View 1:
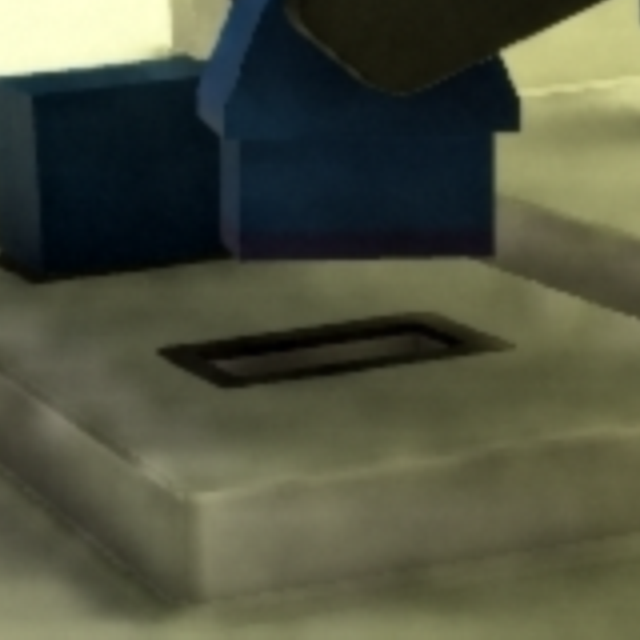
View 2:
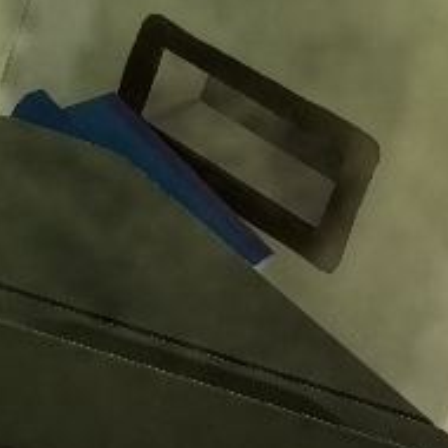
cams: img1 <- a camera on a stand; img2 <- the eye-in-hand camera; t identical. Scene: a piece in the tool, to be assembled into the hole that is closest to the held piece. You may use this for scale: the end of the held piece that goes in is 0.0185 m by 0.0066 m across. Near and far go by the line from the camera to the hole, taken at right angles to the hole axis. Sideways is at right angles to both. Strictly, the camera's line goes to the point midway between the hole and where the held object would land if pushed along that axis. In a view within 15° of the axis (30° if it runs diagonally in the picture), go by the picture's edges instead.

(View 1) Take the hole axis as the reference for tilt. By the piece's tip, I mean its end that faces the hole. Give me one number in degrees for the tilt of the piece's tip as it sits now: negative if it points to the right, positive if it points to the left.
+3°

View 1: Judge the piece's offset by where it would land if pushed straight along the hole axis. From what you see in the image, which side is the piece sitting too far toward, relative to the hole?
The right

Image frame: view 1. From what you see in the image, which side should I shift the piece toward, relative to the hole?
The left

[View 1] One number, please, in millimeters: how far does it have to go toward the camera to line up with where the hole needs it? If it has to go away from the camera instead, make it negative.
-3.0 mm
